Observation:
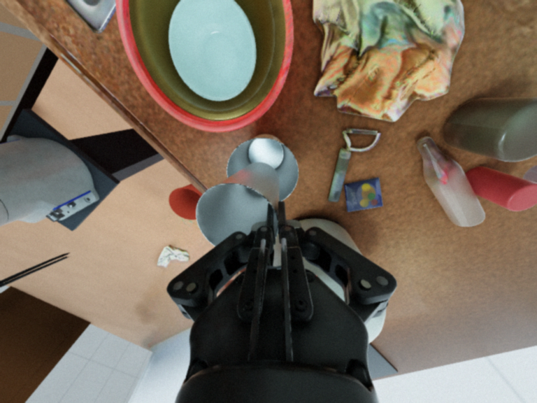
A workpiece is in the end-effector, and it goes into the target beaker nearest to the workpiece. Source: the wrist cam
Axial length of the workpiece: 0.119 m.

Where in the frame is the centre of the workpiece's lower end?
(260, 180)
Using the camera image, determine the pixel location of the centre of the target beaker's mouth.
(262, 175)
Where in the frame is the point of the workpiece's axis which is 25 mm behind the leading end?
(257, 186)
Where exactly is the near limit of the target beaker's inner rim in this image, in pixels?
(268, 138)
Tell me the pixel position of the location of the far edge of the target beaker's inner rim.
(257, 205)
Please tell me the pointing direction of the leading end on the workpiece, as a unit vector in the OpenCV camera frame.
[0.15, -0.44, 0.89]
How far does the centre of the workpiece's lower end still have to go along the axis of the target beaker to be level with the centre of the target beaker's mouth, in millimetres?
Can't tell exactly at this size: probably 0 to 21 mm. A closer look would settle it.
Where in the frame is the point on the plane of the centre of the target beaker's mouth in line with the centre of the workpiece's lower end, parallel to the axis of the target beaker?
(261, 178)
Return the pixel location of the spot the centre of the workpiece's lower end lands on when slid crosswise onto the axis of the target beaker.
(262, 177)
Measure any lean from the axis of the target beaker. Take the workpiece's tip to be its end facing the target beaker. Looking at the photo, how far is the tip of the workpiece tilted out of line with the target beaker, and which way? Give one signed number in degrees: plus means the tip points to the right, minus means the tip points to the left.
7.6°
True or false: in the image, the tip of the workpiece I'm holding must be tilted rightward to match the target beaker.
False
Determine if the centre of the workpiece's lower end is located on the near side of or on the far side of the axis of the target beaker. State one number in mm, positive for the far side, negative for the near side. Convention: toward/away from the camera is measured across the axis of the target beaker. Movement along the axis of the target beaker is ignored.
+5.1
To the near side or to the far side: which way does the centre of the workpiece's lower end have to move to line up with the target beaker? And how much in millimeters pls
5.1 mm to the near side
